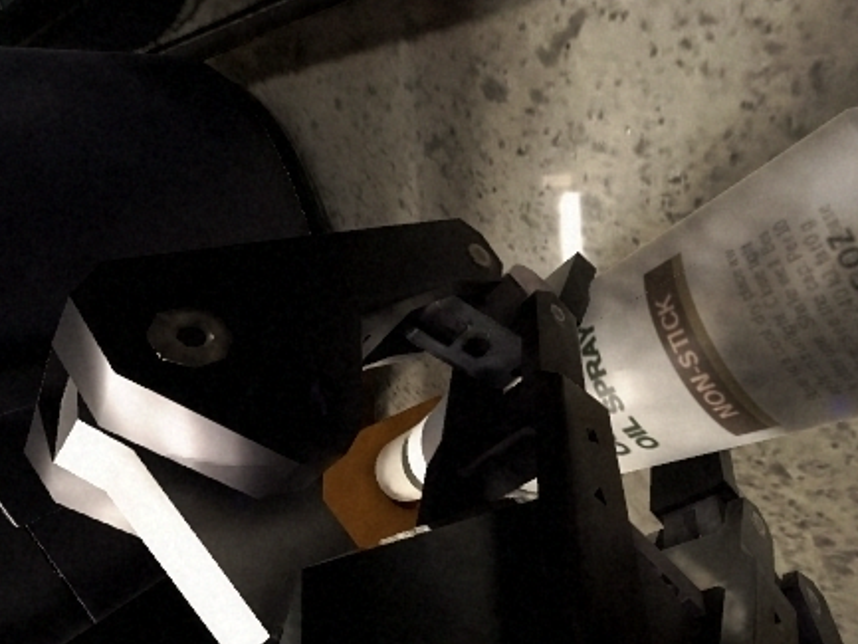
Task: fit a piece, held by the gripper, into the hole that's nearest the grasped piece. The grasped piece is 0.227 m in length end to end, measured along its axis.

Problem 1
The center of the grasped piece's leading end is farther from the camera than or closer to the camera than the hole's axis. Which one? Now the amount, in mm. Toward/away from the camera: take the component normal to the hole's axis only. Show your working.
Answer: Leading end at (402, 469), hole at (411, 471)
Gap along the axis ≈ 2.2 mm
Pushed straight in, it lands at (400, 470)
Its miss has a component of 9.6 px closer to the camera
Scale that way ≈ 1.82 px/mm
Offset = 9.6 / 1.82 = 5.3 mm
Answer: Closer, 5.3 mm
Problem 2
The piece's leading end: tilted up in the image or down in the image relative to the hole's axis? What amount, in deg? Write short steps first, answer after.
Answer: Leading end at (402, 469)
50 mm back along its center line: (451, 448)
If it were straight, that would be at (455, 444)
The difference has a component of 2.3 px down in the image
At about 2.34 px/mm, that's 2.3 / 2.34 = 1.0 mm
Its rear end leans asin(1.0 / 50) = 1° that way, so its leading end points up in the image
Answer: Up, 1°
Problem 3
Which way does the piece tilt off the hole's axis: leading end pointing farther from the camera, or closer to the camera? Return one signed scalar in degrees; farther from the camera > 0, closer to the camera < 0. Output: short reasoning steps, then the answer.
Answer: If it were straight, the piece would be seen about 28° from end-on
It's seen about 25° from end-on
Its rear end leans 28 - 25 = 3° closer to the camera, so its leading end points farther from the camera
Answer: 3
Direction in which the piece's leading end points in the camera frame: [-0.61, 0.40, 0.68]
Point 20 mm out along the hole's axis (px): (430, 462)
